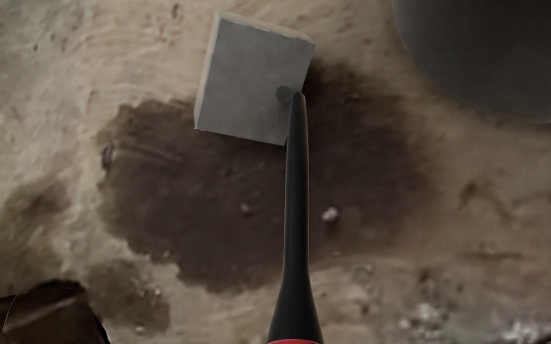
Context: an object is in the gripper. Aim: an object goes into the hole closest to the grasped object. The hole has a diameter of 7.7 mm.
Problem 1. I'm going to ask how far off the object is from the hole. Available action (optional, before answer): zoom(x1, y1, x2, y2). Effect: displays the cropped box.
zoom(260, 60, 360, 160)
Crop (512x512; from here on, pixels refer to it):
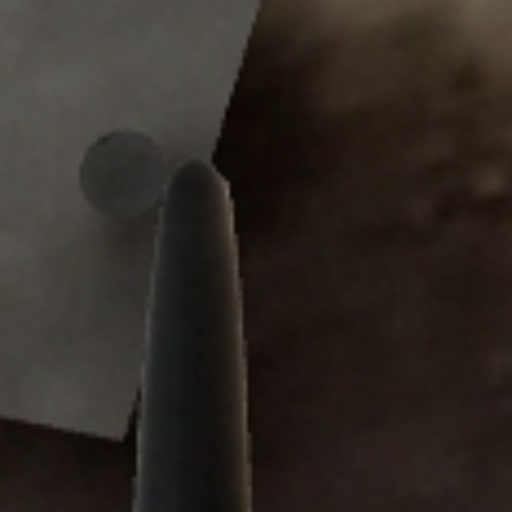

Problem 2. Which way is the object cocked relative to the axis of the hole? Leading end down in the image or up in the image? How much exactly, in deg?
11° up

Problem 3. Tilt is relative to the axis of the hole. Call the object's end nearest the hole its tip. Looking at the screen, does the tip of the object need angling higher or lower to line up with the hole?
Lower

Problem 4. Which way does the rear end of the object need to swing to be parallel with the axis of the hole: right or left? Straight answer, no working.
Right

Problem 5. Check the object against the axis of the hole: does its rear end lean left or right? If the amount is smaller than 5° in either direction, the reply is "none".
Left
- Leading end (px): [196, 175]
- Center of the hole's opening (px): [123, 174]
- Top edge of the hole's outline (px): [124, 129]
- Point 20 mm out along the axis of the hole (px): [172, 254]
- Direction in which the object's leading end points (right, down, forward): [0.05, -0.63, 0.78]
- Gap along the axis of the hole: 0.9 mm
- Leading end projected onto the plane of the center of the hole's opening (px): [194, 172]
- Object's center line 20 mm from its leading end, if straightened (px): [252, 256]
